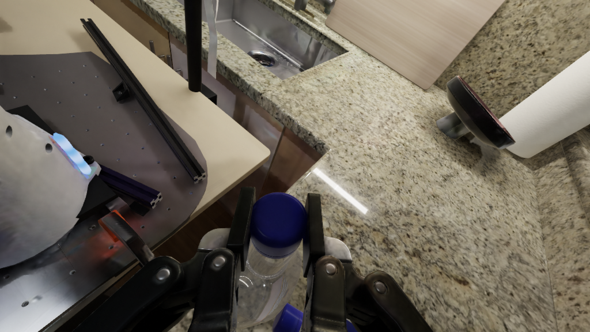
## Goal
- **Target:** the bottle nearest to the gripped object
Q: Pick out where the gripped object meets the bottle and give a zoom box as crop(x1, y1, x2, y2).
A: crop(220, 180, 320, 280)
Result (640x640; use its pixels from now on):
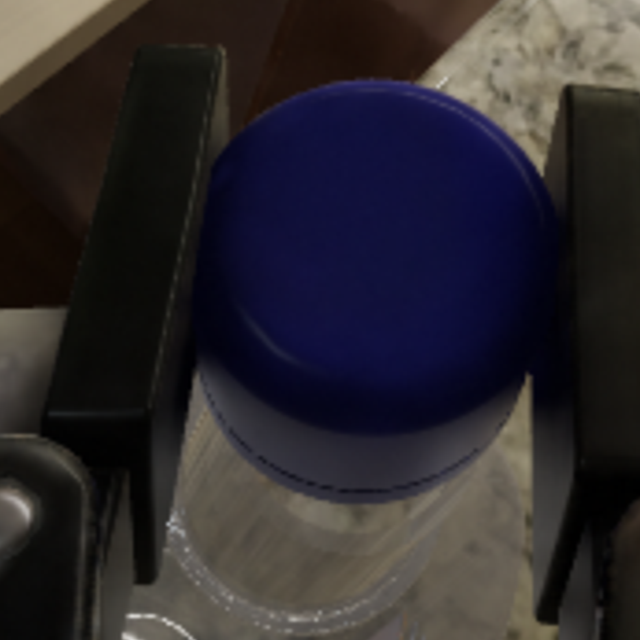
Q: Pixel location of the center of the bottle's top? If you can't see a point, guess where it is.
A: (354, 410)
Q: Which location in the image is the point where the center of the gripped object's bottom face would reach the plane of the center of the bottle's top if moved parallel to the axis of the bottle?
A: (343, 365)
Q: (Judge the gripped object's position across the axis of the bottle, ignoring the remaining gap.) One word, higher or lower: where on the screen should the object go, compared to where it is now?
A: lower
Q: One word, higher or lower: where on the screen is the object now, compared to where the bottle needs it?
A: higher
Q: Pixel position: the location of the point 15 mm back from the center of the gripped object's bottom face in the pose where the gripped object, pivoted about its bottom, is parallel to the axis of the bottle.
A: (405, 269)
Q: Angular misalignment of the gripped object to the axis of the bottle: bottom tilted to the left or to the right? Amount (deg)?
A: 10 deg right
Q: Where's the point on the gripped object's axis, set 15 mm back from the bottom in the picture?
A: (373, 265)
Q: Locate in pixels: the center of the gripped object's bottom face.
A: (363, 334)
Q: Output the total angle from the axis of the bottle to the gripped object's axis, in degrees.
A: 10
